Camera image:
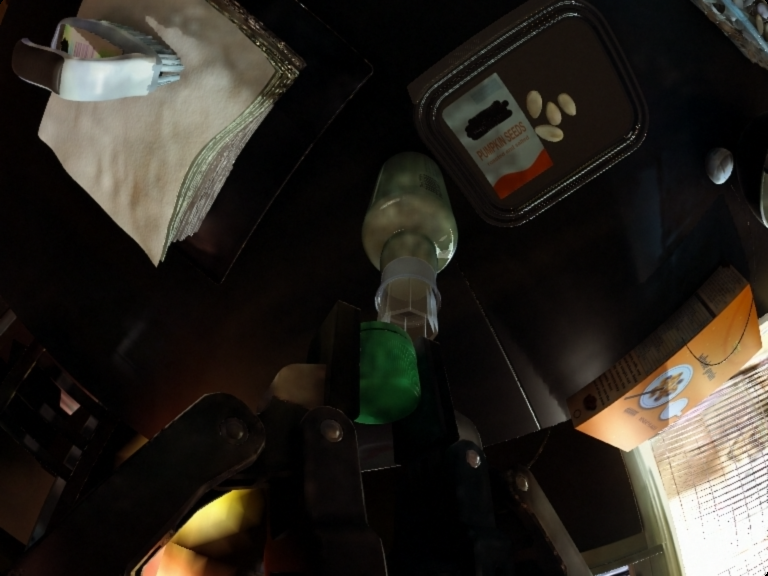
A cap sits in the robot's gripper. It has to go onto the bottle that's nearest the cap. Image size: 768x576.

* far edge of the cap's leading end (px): (373, 373)
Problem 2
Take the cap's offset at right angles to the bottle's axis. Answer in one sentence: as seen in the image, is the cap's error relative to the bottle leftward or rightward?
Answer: Its error is leftward.
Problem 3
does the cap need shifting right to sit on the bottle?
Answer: yes
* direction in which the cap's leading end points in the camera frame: [-0.06, -0.59, 0.81]
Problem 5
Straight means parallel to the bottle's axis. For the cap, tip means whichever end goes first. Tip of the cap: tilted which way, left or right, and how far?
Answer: 8° to the left
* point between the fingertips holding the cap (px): (374, 340)
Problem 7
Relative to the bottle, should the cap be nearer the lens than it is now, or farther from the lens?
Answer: Nearer
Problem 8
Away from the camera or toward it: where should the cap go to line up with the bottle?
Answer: Toward it
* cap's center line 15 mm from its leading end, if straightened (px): (369, 386)
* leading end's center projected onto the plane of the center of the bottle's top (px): (376, 333)
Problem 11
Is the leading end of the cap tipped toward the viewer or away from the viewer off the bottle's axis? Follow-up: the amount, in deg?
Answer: 1° away
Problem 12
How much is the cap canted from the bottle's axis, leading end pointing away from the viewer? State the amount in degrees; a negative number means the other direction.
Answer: 1
